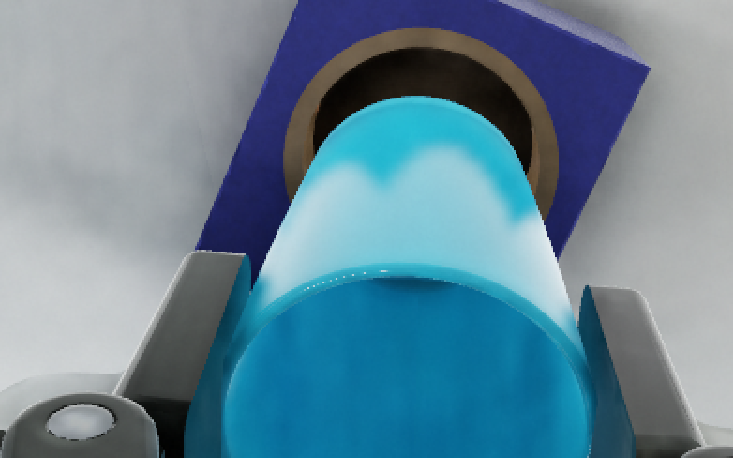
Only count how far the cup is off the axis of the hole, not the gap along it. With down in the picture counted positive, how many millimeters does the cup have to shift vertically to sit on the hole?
-2.3 mm

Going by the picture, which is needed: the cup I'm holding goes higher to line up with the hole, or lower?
higher

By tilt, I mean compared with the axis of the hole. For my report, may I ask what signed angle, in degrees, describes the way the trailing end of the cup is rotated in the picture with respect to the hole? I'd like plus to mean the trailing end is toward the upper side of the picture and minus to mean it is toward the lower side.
-12.9°
